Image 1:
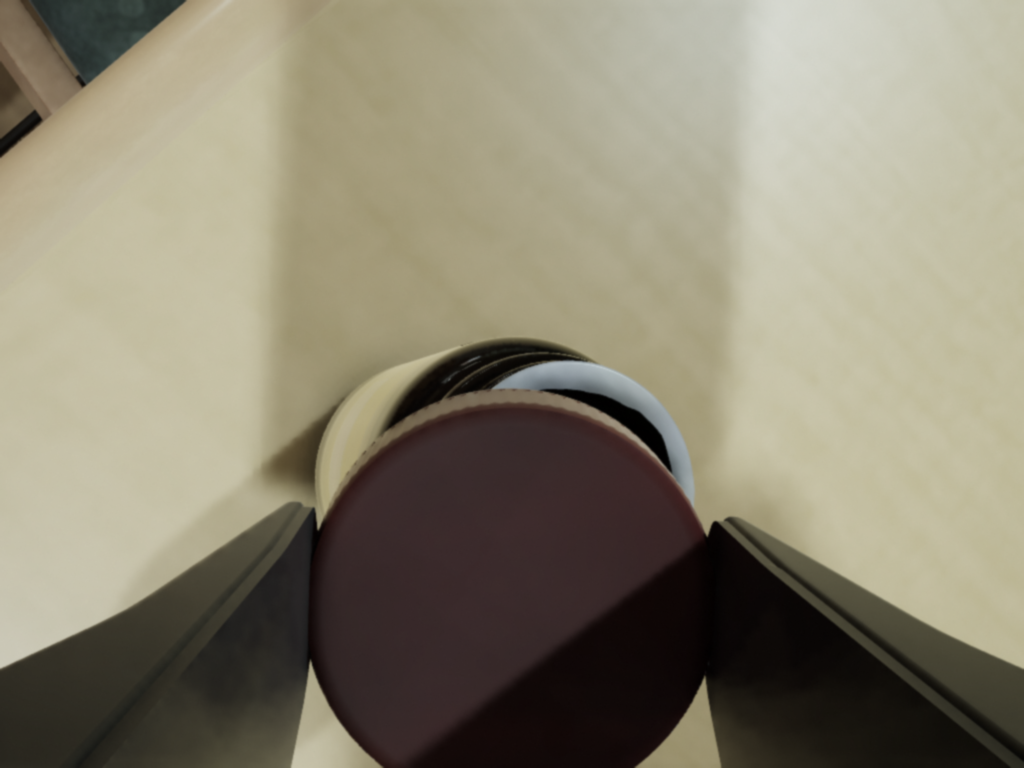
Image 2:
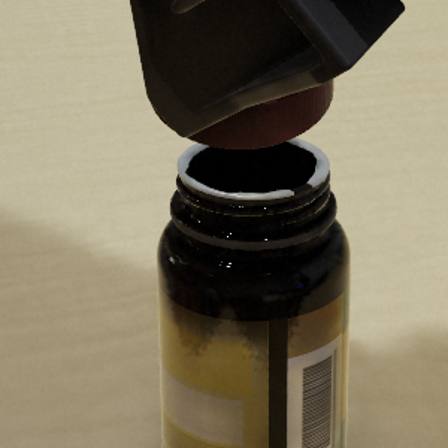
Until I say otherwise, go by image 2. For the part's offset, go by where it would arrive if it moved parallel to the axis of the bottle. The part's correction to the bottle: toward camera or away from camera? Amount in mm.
Away from camera, 18.6 mm.

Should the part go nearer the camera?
No

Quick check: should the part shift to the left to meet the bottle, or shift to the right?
It should shift to the right.

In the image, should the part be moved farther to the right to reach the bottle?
Yes

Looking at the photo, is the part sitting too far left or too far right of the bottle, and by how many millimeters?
Too far left, 2.6 mm

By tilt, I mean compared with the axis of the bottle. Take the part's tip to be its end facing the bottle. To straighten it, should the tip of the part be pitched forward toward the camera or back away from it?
The tip should be pitched forward toward the camera.

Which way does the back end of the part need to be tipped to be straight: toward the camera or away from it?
The back end needs to be tipped away from the camera.

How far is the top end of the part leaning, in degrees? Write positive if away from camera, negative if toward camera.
-16.7°
